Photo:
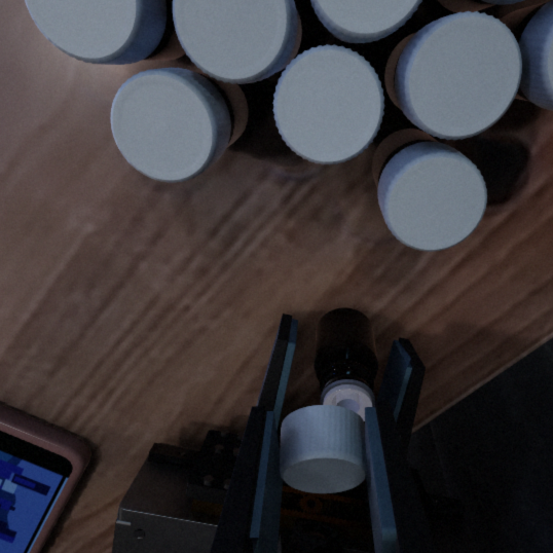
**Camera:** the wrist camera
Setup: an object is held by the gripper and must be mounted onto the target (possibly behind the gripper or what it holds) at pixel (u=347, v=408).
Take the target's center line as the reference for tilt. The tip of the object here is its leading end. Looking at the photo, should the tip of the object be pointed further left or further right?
It should be pointed further right.
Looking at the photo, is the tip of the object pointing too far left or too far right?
It's pointing too far left.
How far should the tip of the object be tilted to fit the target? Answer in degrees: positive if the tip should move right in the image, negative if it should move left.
+2°
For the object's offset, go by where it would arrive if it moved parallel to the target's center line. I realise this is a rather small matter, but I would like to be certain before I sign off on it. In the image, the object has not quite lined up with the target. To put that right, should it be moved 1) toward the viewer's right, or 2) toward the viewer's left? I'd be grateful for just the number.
1
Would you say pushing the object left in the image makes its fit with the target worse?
Yes
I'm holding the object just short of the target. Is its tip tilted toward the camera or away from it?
Toward the camera.
